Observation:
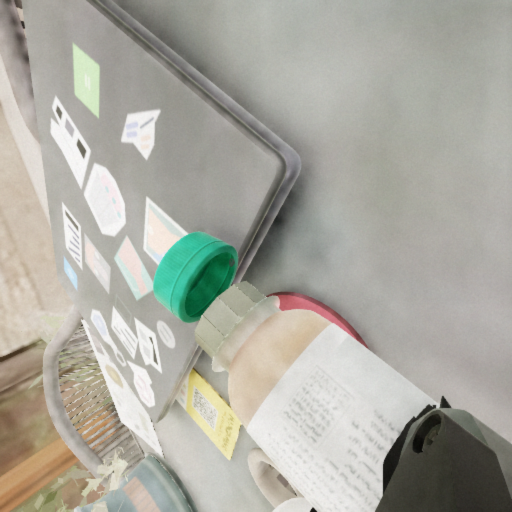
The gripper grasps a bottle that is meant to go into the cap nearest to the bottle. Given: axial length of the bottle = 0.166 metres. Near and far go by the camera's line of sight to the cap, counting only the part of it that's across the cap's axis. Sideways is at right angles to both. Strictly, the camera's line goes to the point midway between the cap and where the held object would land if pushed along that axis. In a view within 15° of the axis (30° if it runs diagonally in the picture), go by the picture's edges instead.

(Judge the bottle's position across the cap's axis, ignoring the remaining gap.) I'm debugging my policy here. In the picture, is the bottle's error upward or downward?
Downward
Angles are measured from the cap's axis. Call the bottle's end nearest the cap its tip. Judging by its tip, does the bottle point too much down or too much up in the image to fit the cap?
up
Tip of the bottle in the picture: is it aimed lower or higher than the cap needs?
higher
